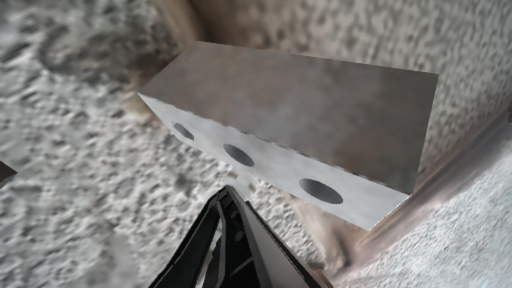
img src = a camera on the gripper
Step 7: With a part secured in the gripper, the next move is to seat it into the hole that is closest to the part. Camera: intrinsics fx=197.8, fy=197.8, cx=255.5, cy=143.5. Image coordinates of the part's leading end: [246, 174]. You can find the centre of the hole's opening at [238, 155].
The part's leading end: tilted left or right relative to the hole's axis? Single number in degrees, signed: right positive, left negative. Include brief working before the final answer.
Leading end at [246, 174]
10 mm back along its center line: [236, 190]
If it were straight, that would be at [236, 189]
The difference has a component of 0.3 px right
At about 1.9 px/mm, that's 0.3 / 1.9 = 0.2 mm
Its rear end leans asin(0.2 / 10) = 1° that way, so its leading end points left
So: -1
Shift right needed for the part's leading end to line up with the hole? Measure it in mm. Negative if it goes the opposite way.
-9.3
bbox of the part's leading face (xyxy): [233, 165, 259, 183]
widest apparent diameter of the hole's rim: 37 px
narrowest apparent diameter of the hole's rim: 12 px
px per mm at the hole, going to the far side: 0.6
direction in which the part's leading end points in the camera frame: [0.50, -0.77, 0.39]
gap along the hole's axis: 5.6 mm
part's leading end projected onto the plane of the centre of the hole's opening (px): [251, 166]
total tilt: 1°
